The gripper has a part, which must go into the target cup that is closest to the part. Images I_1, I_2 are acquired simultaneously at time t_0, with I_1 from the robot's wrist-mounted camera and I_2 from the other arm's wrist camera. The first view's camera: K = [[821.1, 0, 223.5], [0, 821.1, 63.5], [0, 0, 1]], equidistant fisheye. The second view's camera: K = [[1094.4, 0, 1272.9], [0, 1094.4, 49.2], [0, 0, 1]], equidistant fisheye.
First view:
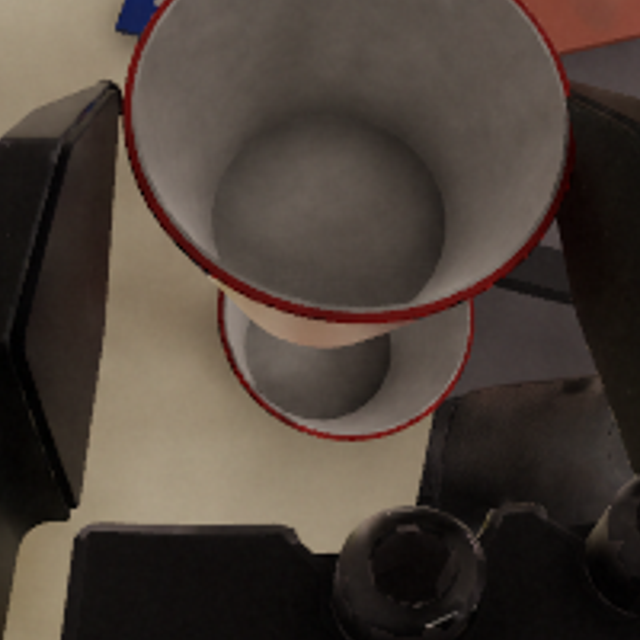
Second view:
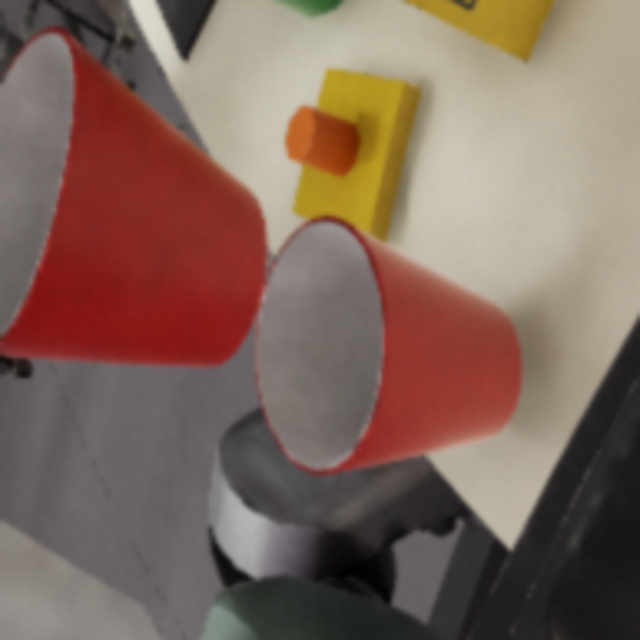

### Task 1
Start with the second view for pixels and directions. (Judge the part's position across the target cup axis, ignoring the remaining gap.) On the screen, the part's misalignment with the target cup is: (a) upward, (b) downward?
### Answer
(a) upward
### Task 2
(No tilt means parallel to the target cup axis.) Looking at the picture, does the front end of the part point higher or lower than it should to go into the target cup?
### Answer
lower
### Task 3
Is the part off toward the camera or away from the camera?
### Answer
toward the camera
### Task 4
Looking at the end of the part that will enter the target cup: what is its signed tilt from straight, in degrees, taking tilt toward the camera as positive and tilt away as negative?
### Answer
-3°
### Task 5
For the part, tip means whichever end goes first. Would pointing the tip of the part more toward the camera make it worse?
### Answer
No
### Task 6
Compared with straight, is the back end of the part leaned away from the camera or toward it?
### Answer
Toward the camera
